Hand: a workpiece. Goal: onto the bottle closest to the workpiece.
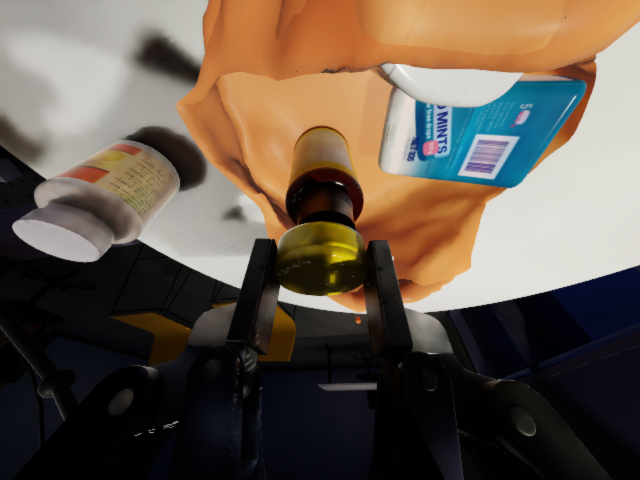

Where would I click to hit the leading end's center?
(321, 250)
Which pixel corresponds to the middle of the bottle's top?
(326, 234)
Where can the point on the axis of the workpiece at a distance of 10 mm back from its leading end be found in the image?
(321, 269)
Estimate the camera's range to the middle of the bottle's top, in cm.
10.9 cm
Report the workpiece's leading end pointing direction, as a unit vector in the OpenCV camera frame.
[-0.01, -0.80, 0.60]
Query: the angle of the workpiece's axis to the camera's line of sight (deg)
56
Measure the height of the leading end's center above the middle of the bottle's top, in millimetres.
17.3
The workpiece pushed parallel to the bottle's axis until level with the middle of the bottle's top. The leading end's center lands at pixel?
(320, 225)
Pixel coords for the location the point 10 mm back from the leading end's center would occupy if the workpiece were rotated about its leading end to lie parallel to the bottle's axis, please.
(321, 267)
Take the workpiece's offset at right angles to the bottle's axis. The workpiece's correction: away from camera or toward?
Away from the camera.
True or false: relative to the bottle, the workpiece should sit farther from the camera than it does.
True
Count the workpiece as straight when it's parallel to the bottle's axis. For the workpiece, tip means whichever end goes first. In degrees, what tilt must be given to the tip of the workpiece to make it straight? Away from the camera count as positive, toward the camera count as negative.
+7°
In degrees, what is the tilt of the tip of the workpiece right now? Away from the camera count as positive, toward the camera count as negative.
-7°
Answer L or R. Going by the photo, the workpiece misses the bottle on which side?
L
